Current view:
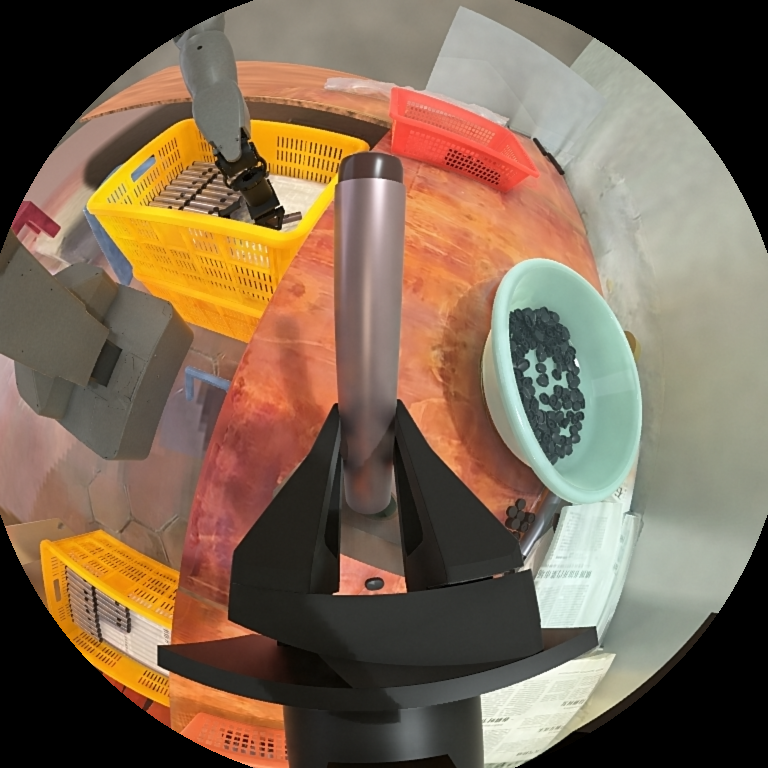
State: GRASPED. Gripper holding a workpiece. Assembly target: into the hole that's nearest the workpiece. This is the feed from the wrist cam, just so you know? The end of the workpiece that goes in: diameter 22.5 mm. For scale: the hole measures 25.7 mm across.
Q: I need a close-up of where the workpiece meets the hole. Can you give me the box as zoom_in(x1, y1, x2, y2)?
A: zoom_in(230, 300, 490, 560)
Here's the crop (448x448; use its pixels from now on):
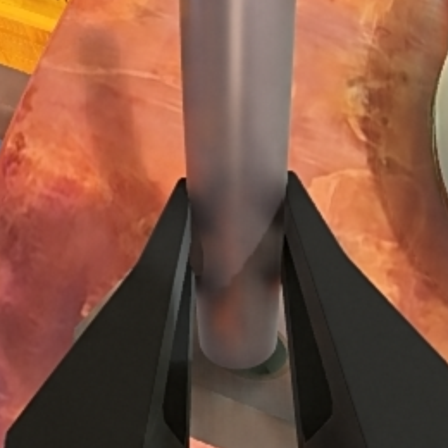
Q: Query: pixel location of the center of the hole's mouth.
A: (248, 344)
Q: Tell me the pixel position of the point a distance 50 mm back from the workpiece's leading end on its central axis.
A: (236, 197)
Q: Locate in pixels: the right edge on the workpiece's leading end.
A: (275, 348)
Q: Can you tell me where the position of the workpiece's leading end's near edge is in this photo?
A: (227, 368)
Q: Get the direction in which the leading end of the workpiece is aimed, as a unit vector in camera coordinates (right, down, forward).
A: [-0.03, 0.89, 0.45]
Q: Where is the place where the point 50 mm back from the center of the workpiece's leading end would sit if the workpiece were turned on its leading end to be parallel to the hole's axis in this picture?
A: (299, 191)
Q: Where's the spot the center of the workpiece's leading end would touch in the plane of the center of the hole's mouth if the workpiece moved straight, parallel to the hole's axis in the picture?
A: (232, 353)
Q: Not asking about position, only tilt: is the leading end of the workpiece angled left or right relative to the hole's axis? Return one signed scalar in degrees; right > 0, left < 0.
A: 15
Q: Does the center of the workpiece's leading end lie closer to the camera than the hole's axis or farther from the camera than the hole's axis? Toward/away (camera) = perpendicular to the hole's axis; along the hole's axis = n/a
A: closer
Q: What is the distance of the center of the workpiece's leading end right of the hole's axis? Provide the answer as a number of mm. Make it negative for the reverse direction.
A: -3.4
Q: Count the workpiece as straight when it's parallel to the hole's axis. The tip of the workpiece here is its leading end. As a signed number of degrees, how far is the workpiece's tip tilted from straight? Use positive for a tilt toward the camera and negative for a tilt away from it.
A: -13°
